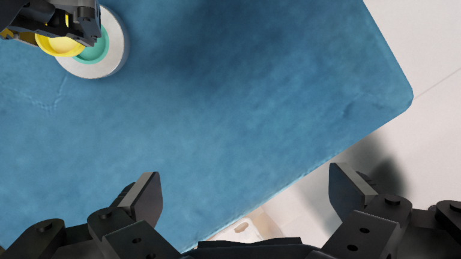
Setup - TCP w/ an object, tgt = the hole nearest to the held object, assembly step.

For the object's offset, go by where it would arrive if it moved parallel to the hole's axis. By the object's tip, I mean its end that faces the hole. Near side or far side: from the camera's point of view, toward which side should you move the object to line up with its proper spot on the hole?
Near side
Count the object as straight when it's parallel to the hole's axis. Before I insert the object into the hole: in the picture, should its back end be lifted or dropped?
Dropped
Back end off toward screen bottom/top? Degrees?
Toward screen top, 12°
